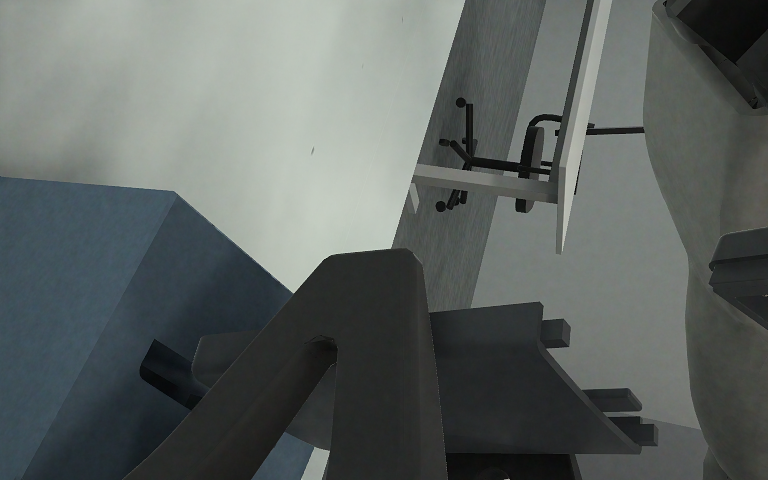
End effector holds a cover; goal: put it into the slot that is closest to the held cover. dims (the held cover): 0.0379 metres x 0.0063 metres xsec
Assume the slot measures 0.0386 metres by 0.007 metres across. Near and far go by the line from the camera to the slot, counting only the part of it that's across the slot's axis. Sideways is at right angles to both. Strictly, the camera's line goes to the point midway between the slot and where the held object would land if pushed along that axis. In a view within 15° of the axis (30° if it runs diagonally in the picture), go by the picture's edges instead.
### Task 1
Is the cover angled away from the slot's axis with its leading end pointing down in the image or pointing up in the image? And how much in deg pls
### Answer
13° down
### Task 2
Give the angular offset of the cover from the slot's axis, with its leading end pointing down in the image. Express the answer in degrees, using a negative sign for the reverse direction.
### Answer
+13
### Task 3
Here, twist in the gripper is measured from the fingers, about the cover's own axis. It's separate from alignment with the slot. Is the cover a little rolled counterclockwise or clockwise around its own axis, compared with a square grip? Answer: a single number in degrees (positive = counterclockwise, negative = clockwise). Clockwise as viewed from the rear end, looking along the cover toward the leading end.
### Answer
+2
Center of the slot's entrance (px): (218, 402)
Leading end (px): (261, 402)
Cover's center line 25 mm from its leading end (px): (385, 397)
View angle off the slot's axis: 46°
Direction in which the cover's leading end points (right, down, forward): [-0.83, 0.14, 0.54]
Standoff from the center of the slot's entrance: 11.5 mm
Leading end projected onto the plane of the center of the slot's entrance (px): (213, 388)
